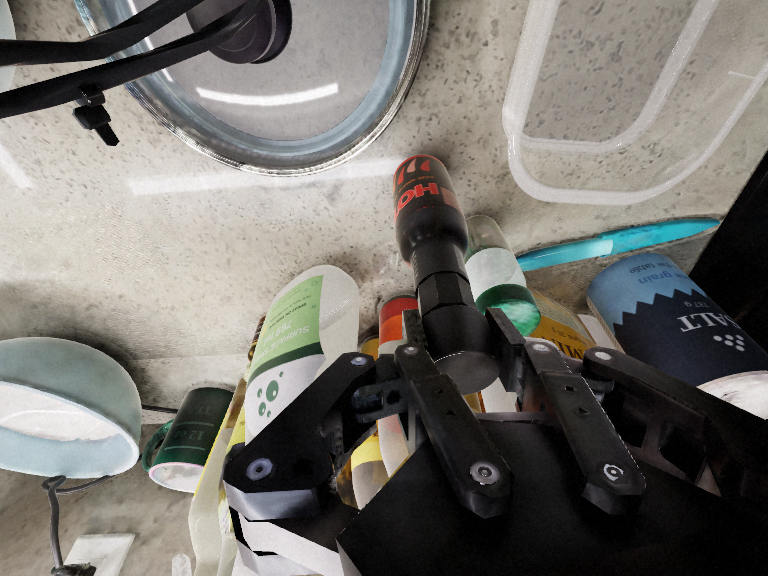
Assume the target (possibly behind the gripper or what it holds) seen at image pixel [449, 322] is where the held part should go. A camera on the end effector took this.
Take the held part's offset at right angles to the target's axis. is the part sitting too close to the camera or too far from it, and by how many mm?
too close to the camera, 2 mm
